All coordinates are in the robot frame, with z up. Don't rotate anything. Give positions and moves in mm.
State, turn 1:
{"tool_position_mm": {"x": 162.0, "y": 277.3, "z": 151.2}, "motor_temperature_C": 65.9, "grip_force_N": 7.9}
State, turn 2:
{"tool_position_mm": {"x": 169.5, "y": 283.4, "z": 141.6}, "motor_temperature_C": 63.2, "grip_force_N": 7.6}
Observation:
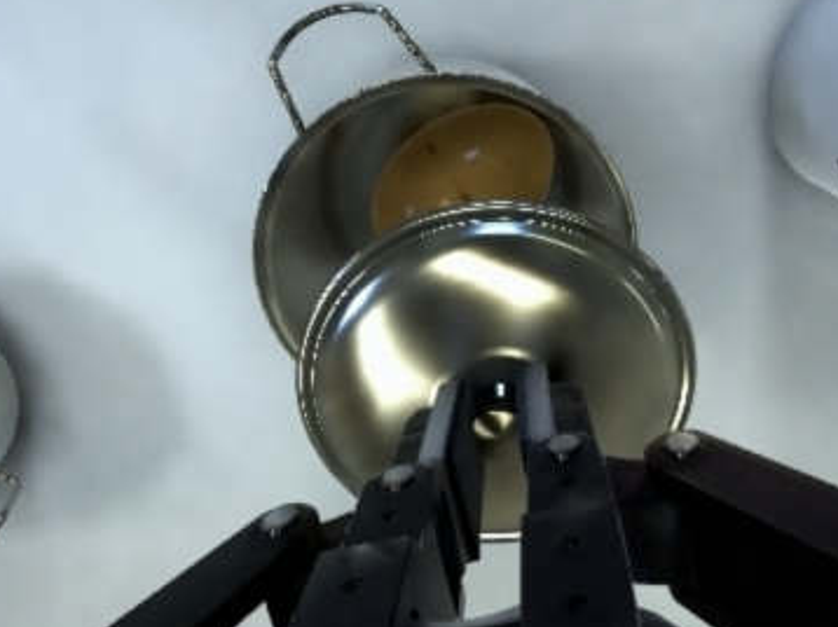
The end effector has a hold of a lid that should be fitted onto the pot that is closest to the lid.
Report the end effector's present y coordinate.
283.4 mm

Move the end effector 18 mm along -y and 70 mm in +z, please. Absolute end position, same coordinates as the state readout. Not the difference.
{"x": 169.5, "y": 265.4, "z": 211.6}
